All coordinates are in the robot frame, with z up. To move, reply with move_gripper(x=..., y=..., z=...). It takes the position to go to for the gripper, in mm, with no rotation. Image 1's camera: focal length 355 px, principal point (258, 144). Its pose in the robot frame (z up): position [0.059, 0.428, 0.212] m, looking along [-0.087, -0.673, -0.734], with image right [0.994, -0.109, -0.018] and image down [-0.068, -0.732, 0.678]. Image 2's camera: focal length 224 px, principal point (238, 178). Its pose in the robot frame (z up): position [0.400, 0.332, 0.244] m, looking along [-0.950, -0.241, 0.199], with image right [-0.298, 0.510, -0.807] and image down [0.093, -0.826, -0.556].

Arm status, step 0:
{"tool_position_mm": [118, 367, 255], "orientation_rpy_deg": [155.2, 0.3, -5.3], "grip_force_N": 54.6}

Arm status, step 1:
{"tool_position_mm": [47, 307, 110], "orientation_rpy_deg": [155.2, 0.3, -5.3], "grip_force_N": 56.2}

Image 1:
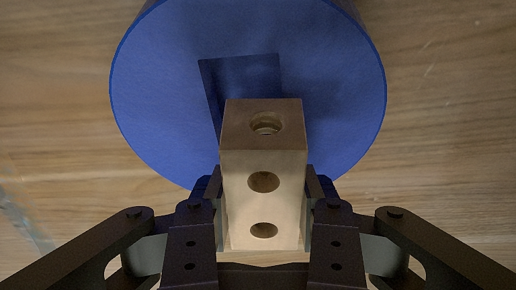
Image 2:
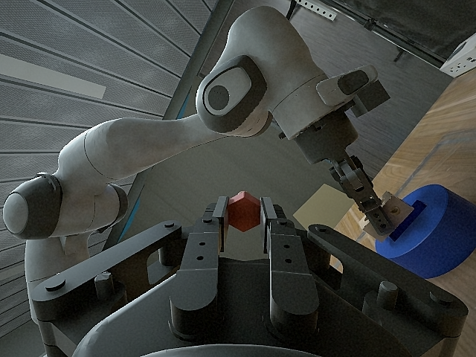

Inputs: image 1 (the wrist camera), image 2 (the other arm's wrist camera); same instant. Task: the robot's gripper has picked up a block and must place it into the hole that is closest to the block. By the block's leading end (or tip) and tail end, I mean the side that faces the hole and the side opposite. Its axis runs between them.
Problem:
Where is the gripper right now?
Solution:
[47, 307, 110]

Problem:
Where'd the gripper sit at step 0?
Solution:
[118, 367, 255]
